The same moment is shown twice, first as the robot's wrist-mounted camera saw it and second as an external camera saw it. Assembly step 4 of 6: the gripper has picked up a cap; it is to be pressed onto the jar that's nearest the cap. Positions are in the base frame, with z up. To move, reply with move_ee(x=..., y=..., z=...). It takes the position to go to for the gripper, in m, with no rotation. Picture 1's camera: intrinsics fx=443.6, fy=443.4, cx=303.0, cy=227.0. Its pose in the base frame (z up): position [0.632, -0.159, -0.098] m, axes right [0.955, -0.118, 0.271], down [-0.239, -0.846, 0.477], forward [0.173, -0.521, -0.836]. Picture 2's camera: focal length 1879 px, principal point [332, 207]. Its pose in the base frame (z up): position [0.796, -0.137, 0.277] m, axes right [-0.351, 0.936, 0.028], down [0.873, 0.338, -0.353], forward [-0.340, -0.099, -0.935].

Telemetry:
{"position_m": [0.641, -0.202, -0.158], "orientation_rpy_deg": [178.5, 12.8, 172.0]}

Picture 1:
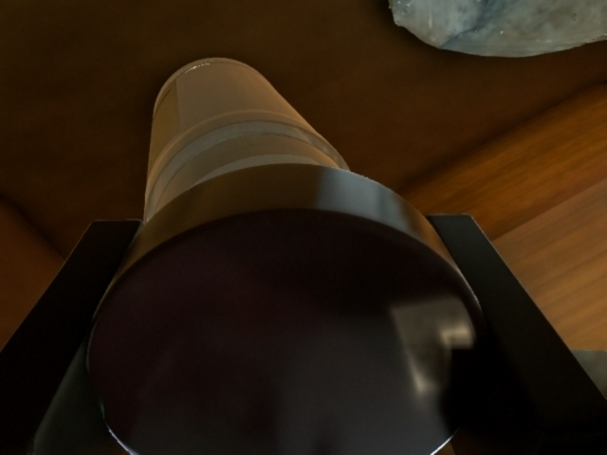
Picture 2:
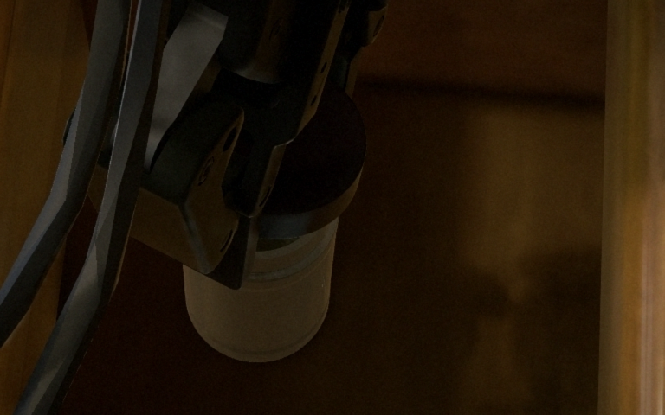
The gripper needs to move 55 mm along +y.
move_ee(x=0.641, y=-0.147, z=-0.158)

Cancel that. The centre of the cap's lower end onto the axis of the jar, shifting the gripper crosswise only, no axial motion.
move_ee(x=0.642, y=-0.205, z=-0.158)
